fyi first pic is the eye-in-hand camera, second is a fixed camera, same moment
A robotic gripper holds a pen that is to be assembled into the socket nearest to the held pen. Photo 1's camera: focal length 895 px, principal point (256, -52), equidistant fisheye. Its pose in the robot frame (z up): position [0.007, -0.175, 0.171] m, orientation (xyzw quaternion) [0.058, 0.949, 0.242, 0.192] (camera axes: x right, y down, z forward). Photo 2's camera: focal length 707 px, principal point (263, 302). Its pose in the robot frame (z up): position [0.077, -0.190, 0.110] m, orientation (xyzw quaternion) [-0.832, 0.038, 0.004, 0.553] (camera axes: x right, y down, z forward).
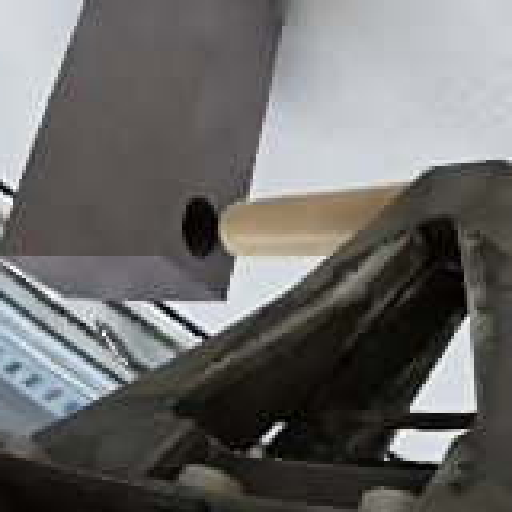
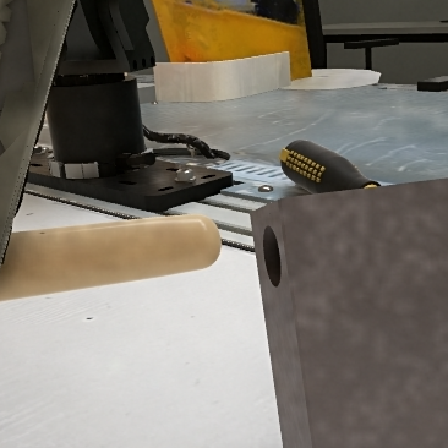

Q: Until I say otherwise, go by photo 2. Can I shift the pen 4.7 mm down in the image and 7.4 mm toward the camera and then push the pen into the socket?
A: No. That move goes the wrong way. Move the pen 4.7 mm down in the image and 7.4 mm away from the camera. Then push it straight in.
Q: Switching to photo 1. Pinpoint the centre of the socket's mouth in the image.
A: (200, 227)
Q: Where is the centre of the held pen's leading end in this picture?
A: (225, 230)
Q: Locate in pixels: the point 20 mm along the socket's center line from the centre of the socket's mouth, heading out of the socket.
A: (289, 222)
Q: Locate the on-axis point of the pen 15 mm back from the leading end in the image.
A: (298, 225)
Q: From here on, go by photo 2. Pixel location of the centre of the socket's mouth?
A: (271, 256)
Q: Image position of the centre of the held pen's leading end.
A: (219, 239)
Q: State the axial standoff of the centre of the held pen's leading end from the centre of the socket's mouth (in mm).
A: 11.6
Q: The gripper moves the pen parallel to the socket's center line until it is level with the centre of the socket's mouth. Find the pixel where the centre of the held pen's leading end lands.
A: (278, 231)
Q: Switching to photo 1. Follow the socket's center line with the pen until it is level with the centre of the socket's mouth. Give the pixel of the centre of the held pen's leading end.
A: (174, 232)
